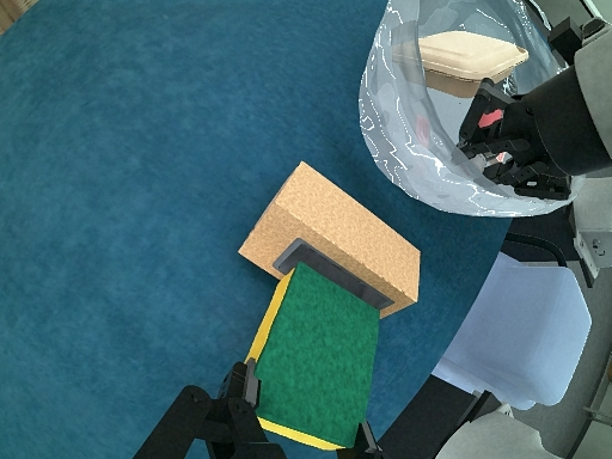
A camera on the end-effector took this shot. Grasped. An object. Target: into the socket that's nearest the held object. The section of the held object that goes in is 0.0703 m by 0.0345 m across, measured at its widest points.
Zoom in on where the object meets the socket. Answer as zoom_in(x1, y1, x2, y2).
zoom_in(210, 130, 510, 430)
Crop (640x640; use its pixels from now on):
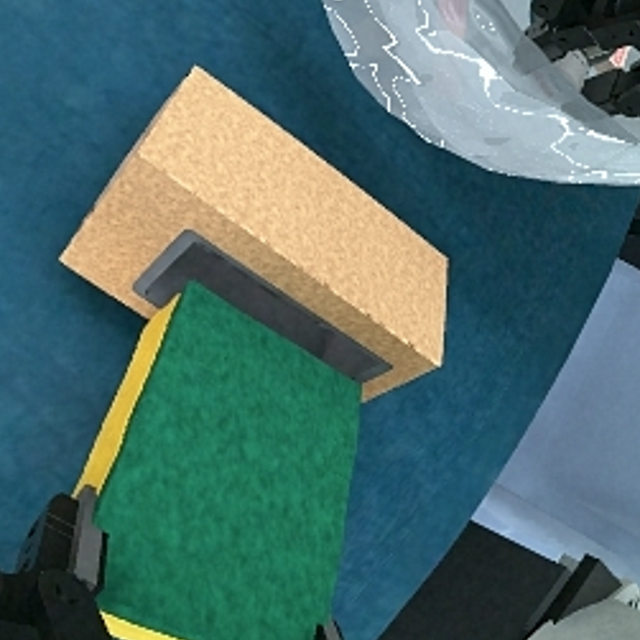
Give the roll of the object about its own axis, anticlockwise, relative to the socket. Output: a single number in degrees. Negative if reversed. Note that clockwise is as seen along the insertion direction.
1
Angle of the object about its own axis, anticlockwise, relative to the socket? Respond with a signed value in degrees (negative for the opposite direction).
1
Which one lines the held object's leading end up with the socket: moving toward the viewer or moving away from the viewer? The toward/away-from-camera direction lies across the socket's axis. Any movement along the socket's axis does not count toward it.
toward
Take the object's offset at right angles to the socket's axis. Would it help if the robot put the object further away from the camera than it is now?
No
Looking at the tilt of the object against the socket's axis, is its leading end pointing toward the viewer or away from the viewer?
away
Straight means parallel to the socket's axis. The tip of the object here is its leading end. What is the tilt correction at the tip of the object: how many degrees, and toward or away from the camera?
5° toward the camera
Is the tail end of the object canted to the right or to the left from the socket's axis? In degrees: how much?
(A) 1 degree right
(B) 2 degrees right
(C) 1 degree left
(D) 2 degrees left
B
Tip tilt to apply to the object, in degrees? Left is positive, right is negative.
-2°
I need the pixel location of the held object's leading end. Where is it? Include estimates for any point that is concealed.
[252, 355]
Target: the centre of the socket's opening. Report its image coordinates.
[260, 329]
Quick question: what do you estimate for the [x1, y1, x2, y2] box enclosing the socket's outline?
[141, 238, 381, 399]
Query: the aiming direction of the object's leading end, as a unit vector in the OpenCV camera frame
[0.26, -0.59, 0.76]
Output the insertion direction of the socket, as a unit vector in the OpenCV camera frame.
[0.30, -0.65, 0.70]
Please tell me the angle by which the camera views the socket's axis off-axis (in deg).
54 degrees
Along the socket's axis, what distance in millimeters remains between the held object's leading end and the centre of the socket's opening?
3 mm
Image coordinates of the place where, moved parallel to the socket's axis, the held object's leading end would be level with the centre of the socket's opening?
[254, 349]
